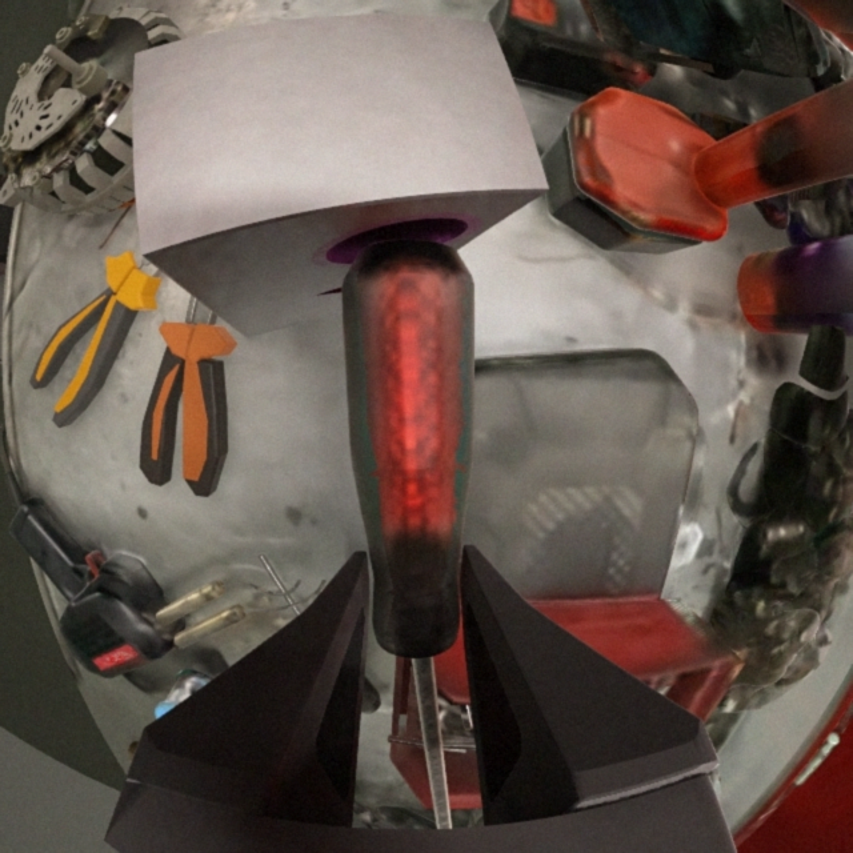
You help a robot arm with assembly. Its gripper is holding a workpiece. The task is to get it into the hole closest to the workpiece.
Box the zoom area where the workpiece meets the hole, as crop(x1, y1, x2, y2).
crop(160, 200, 690, 730)
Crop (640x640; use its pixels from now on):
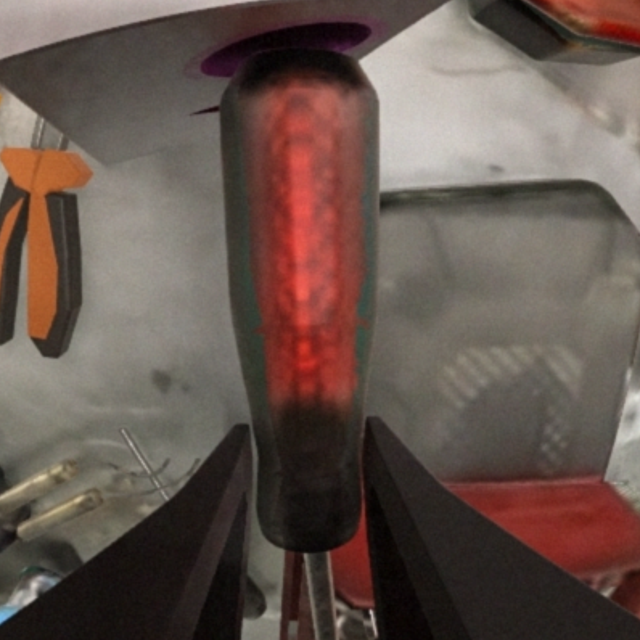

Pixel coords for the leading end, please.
(296, 58)

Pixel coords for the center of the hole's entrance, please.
(285, 50)

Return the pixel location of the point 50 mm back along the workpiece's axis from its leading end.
(312, 317)

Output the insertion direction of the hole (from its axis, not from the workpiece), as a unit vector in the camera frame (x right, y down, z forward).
[-0.22, -0.96, -0.19]

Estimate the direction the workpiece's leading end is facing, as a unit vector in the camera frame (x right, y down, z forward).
[-0.06, -0.99, -0.13]

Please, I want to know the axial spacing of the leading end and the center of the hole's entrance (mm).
2.0 mm

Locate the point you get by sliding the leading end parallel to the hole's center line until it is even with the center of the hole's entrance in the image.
(294, 48)

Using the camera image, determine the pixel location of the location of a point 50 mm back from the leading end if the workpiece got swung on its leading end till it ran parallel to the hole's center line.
(353, 308)

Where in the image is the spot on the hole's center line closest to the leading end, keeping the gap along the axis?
(288, 60)

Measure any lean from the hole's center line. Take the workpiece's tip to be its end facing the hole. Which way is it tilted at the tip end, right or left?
right

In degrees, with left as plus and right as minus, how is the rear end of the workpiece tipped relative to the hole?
+9°

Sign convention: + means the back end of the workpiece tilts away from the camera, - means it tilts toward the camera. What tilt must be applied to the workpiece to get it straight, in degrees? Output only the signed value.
+4

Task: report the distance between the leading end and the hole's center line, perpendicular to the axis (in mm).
1.7 mm
